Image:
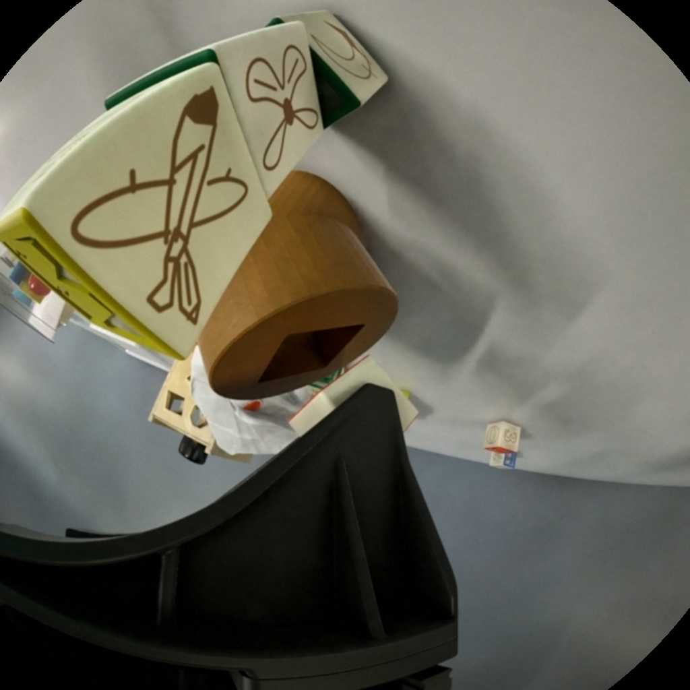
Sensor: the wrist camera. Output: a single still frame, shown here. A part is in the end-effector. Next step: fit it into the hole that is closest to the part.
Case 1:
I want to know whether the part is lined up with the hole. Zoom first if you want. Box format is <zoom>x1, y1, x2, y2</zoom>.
<zoom>200, 270, 400, 470</zoom>
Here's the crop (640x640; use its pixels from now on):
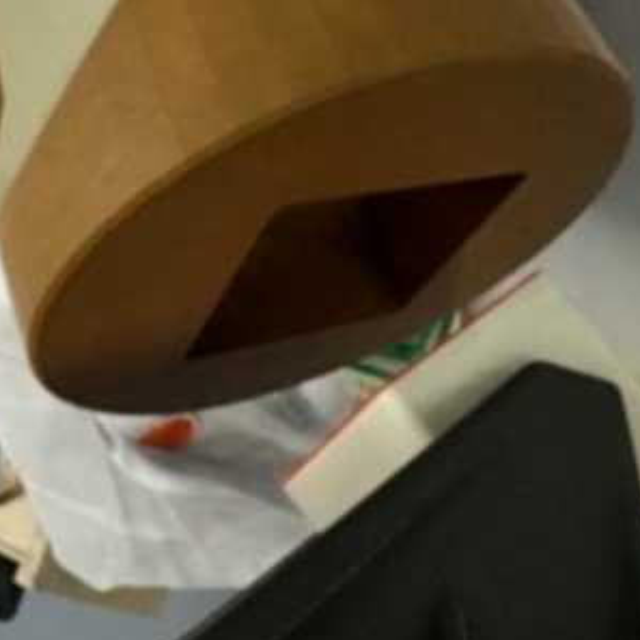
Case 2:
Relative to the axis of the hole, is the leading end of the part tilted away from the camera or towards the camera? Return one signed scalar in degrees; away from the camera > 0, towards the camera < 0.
-10
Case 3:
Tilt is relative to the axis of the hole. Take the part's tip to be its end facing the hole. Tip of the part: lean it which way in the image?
Right
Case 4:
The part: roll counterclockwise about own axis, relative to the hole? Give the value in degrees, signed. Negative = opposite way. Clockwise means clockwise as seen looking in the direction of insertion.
1
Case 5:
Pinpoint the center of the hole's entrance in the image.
(350, 269)
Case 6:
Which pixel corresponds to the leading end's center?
(408, 377)
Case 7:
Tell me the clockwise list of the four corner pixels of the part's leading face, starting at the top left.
(276, 485), (377, 387), (545, 262), (429, 370)
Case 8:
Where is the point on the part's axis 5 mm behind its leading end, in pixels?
(435, 409)
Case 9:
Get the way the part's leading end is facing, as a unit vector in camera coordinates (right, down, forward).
[-0.64, -0.76, 0.13]
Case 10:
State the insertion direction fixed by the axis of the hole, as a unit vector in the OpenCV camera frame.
[-0.44, -0.83, 0.33]
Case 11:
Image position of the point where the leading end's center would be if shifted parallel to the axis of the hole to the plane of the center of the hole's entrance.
(355, 267)
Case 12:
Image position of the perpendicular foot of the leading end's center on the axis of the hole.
(404, 379)
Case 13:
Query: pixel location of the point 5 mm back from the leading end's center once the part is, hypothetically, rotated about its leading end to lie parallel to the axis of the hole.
(426, 413)
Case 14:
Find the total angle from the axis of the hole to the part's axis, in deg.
17°
